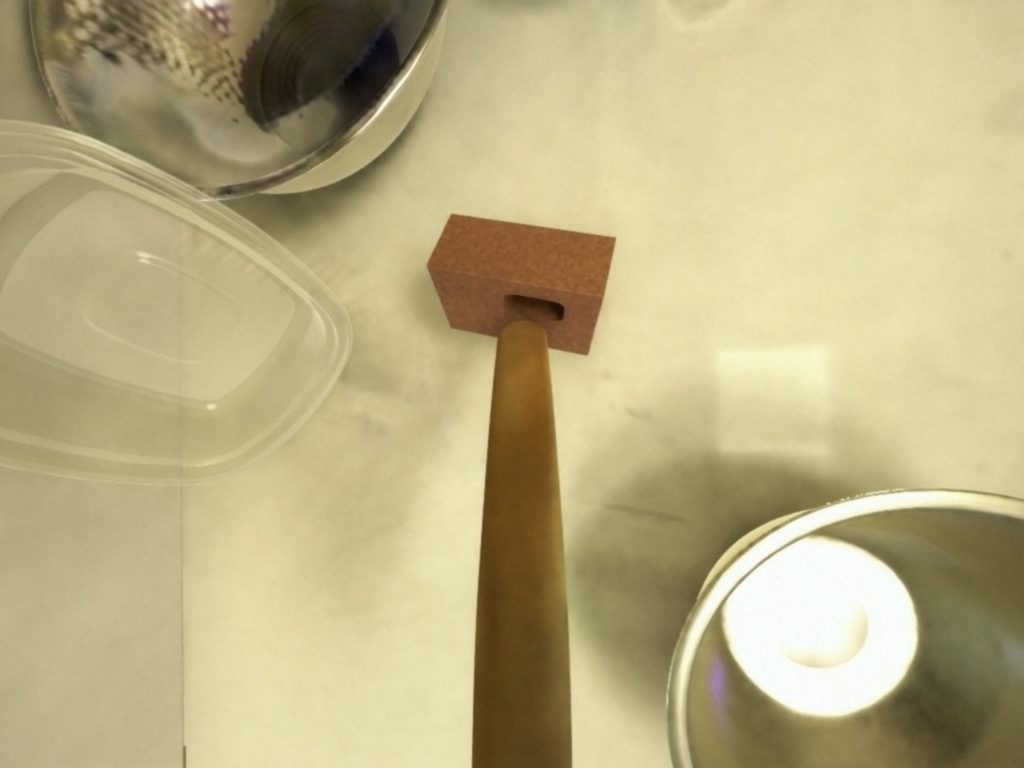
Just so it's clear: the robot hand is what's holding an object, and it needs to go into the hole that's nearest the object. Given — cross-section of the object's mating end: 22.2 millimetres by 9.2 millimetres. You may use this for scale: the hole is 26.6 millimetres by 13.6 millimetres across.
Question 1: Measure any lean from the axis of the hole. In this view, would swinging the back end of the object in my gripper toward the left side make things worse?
No

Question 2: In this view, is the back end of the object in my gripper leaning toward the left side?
No

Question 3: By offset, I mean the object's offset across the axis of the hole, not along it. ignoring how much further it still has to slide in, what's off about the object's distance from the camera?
it's too far

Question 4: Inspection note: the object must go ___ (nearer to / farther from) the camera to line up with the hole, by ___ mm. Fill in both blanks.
Nearer to, 6 mm

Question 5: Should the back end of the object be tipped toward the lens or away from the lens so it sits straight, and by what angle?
Away from the lens, 14°

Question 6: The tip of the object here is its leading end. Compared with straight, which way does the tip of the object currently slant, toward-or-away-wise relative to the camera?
Away from the camera

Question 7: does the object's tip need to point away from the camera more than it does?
no

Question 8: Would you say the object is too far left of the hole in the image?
Yes

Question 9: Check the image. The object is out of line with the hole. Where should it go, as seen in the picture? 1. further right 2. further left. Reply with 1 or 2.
1

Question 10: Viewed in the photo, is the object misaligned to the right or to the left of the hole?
Left
